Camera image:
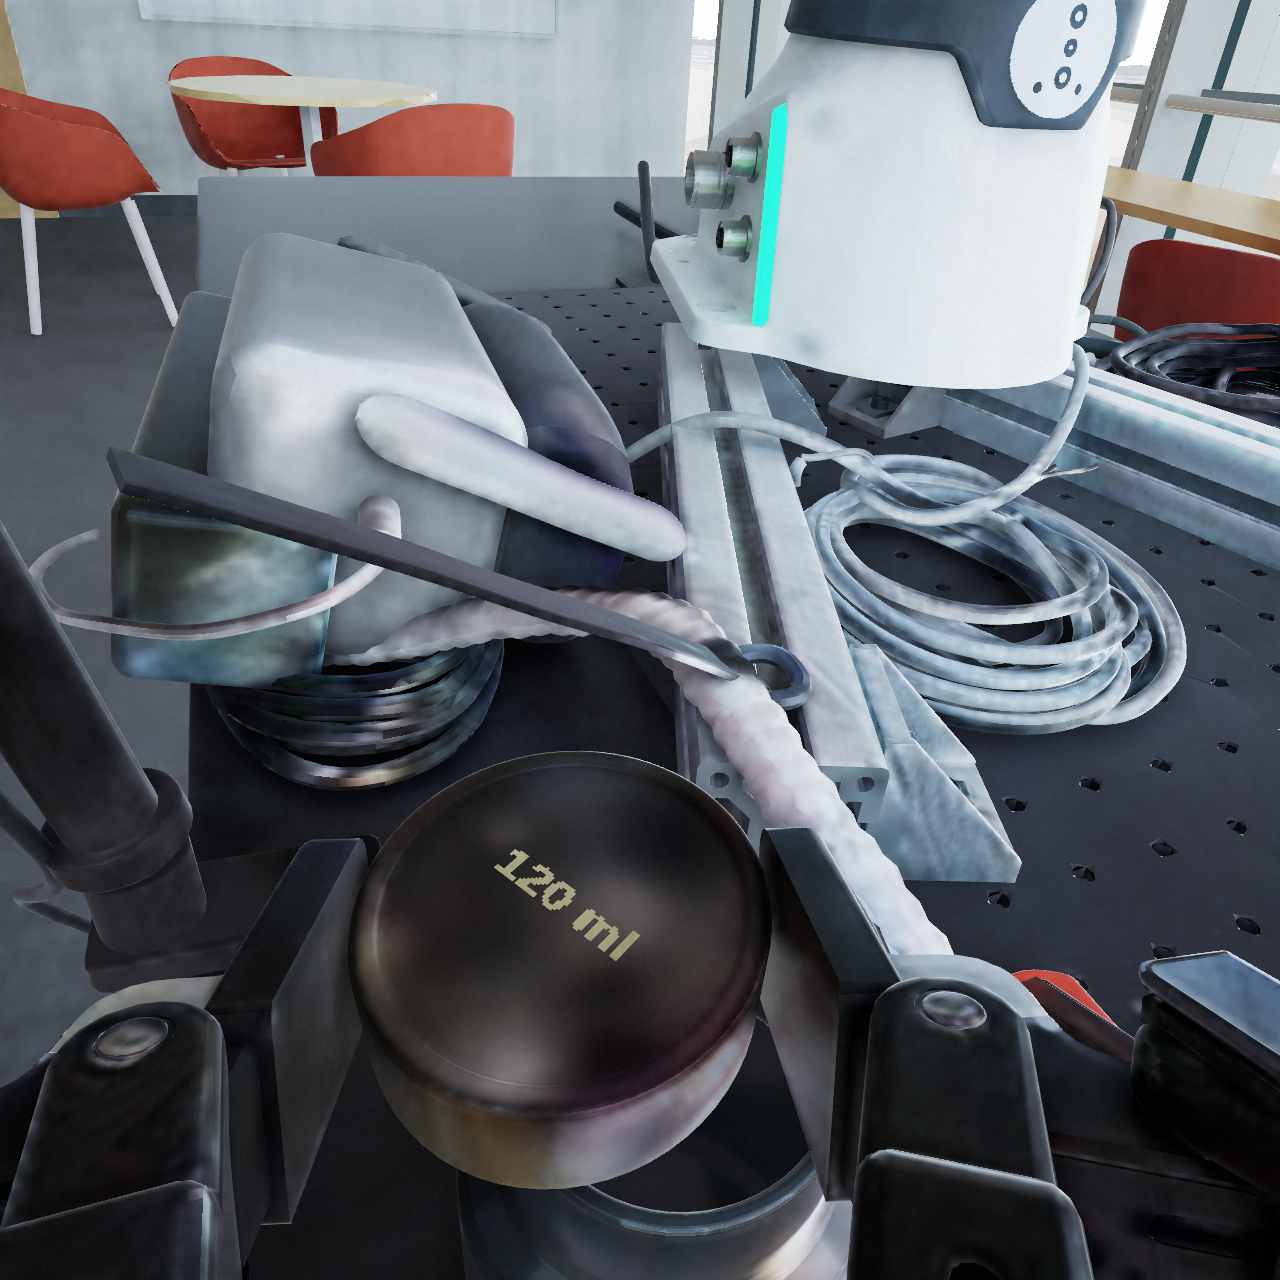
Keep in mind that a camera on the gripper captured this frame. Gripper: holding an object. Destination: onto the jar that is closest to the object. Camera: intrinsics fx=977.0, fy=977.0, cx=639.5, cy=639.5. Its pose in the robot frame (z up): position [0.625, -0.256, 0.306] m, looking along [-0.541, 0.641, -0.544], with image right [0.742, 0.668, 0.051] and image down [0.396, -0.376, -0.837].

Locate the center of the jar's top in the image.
(679, 1041)

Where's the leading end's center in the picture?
(566, 981)

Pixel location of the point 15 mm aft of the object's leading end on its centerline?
(564, 908)

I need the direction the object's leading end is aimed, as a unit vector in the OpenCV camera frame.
[-0.04, 0.78, 0.63]

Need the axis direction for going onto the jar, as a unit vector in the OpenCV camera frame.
[-0.05, 0.84, 0.54]

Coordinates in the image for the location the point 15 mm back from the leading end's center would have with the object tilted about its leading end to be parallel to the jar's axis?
(567, 898)

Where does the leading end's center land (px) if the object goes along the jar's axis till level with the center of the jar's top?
(565, 1026)

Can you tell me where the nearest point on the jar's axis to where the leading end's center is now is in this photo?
(684, 996)

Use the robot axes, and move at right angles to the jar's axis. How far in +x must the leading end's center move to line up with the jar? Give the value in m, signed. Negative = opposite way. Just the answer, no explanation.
+0.0121

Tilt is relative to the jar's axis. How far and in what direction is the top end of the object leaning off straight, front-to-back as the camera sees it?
6° toward the camera

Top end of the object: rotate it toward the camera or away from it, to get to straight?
Away

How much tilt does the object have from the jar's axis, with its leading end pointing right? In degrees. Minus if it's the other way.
0

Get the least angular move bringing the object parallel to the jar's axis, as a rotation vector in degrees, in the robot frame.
[-5, -3, 0]

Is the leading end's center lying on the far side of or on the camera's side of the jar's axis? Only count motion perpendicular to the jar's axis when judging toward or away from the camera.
Far side

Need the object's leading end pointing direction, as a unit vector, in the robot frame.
[-0.06, 0.08, -0.99]

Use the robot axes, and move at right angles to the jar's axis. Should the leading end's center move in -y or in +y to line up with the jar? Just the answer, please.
+y
